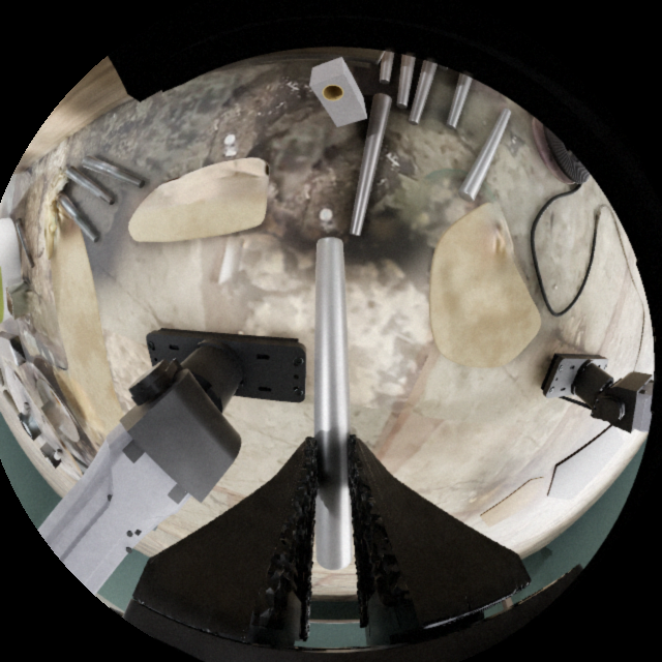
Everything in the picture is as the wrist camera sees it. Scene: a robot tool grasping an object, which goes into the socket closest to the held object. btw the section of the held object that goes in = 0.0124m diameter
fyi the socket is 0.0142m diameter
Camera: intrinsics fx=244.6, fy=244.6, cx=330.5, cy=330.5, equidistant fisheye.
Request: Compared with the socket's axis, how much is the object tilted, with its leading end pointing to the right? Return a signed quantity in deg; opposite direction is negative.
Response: -1
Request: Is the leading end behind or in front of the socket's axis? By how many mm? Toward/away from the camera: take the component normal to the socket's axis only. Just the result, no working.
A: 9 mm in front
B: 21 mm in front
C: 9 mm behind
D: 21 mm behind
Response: A
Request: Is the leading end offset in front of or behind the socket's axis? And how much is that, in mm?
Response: in front, 9 mm
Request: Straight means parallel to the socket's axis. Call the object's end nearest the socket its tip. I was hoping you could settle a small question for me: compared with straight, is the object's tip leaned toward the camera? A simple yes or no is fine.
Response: Yes
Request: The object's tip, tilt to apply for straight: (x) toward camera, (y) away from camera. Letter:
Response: y
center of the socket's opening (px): (333, 92)
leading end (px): (329, 241)
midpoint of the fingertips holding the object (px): (332, 448)
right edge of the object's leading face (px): (342, 241)
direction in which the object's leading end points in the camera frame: [-0.01, -1.00, 0.04]
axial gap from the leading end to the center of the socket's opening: 142 mm
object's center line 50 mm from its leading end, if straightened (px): (329, 370)
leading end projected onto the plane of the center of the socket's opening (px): (330, 83)
